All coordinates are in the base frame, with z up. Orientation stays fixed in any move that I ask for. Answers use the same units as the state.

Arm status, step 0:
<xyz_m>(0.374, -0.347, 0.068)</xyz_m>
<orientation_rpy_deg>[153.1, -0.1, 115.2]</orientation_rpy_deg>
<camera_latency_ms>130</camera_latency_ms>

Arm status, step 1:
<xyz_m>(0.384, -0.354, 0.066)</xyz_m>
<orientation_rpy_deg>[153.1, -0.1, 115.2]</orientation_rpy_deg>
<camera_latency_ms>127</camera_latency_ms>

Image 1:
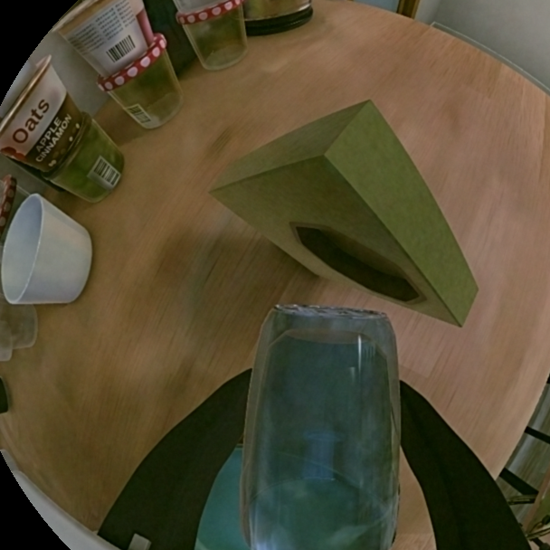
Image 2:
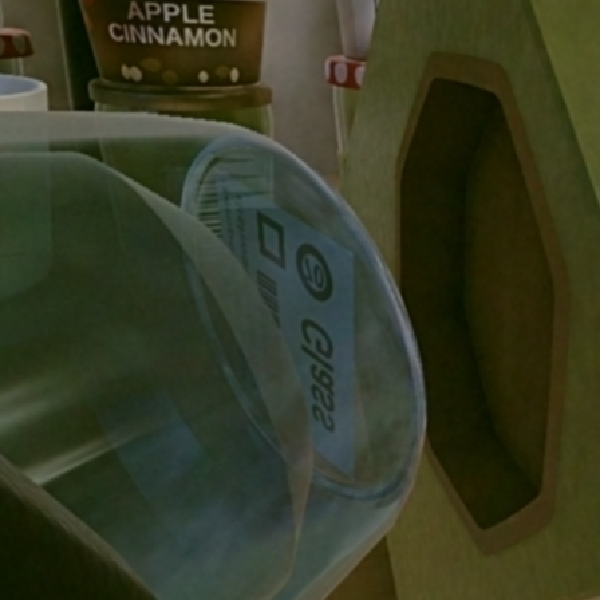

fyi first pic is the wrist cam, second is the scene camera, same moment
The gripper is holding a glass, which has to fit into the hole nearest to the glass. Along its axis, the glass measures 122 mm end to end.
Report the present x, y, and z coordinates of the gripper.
(0.384, -0.354, 0.066)
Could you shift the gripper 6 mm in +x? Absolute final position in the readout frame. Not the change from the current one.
(0.390, -0.354, 0.066)
